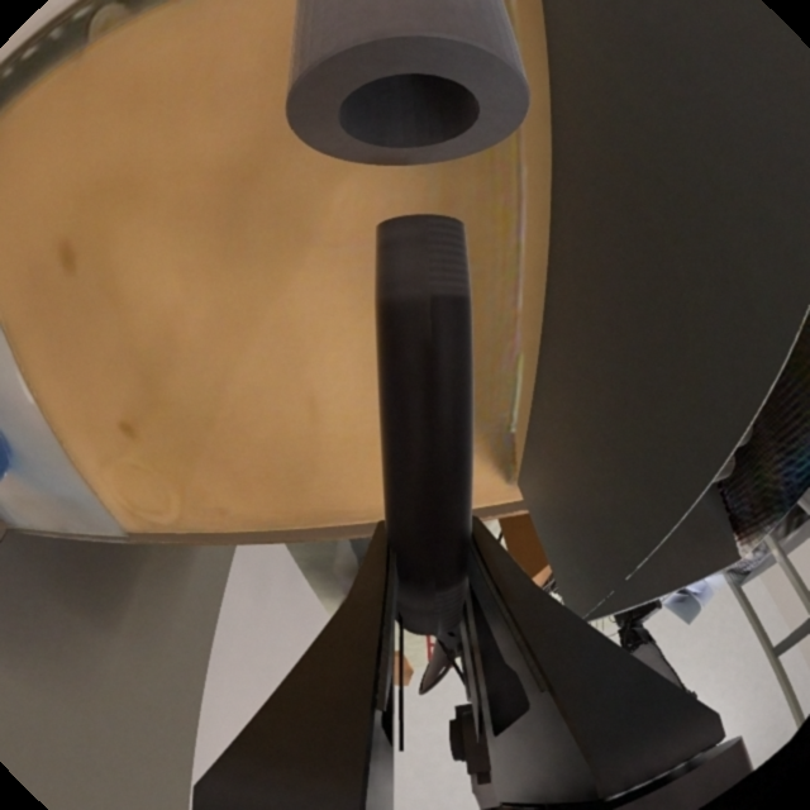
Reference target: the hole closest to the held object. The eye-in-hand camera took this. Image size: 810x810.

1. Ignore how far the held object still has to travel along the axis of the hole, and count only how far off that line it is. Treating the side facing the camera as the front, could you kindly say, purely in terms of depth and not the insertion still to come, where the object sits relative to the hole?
Behind it
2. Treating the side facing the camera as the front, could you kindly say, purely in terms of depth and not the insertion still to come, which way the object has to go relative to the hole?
Toward the front
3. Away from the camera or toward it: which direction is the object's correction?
Toward the camera.
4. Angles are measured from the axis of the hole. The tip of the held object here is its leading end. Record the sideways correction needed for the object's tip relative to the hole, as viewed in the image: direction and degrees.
Left, 2°
